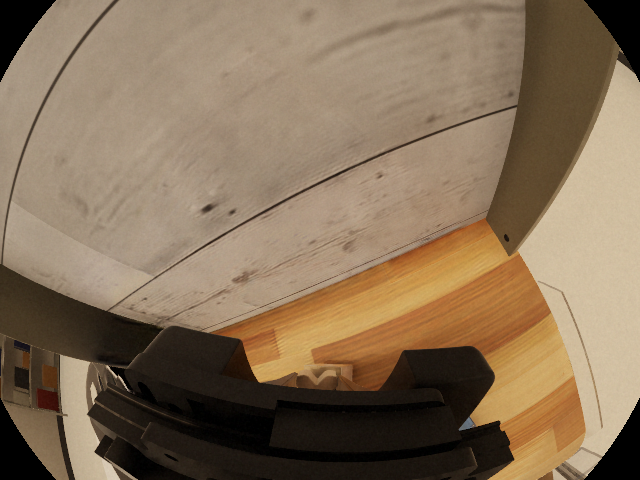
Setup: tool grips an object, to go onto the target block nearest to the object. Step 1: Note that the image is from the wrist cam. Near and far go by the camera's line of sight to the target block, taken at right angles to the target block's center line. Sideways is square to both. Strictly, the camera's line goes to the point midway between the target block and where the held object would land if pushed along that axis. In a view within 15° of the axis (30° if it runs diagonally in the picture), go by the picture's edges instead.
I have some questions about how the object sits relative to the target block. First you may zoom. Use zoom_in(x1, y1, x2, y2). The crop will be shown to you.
zoom_in(270, 330, 370, 430)
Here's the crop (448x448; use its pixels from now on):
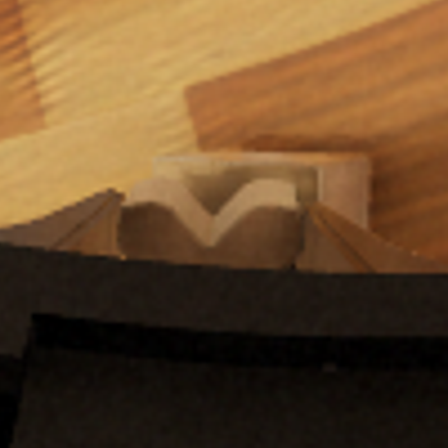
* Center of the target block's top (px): [229, 250]
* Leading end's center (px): [211, 254]
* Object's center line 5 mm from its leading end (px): [210, 261]
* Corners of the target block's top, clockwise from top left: [149, 155], [321, 163], [316, 346], [142, 327]
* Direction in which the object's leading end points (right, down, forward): [0.01, 0.37, 0.93]
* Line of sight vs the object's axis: 12.6°
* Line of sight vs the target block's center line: 23.2°
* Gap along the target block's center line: 7 mm
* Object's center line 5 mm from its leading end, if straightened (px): [198, 258]
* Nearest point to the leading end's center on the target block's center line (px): [212, 256]
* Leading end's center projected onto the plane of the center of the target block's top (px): [229, 248]
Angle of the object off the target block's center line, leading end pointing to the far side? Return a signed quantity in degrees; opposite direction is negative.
18.8
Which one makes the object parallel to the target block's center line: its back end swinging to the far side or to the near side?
Far side
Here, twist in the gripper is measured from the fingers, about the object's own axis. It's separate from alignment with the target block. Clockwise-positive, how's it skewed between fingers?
-3.0°
